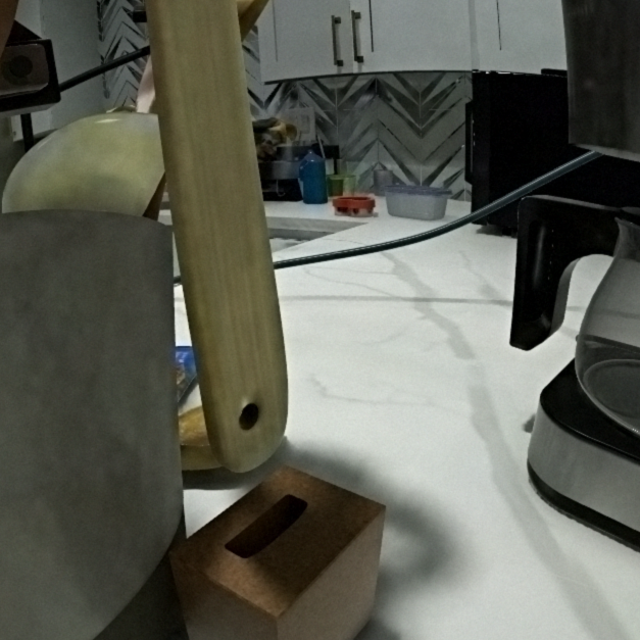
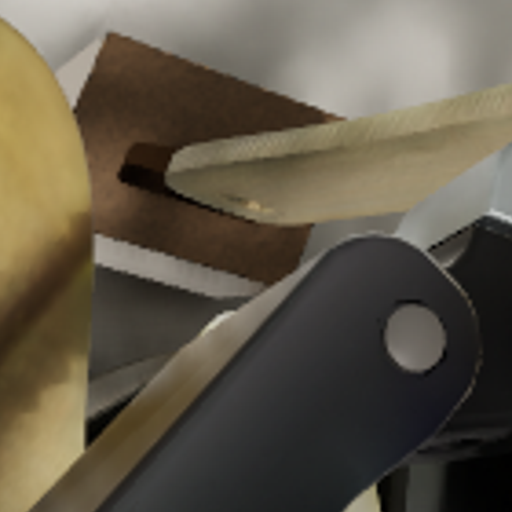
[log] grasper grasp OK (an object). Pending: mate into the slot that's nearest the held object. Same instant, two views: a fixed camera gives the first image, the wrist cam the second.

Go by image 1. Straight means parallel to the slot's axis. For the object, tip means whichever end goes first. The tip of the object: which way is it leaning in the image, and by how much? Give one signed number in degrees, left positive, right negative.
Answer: -2°
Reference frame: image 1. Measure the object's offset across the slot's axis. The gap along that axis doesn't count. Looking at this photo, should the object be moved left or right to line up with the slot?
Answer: It should be moved right.
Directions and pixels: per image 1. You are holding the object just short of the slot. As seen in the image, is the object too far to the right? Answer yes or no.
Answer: No
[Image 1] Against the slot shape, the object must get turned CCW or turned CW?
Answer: CCW
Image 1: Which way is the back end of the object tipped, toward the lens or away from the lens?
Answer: Toward the lens
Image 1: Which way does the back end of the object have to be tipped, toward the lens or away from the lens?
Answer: Away from the lens
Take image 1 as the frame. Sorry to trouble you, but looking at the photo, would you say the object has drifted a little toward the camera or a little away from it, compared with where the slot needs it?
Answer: away
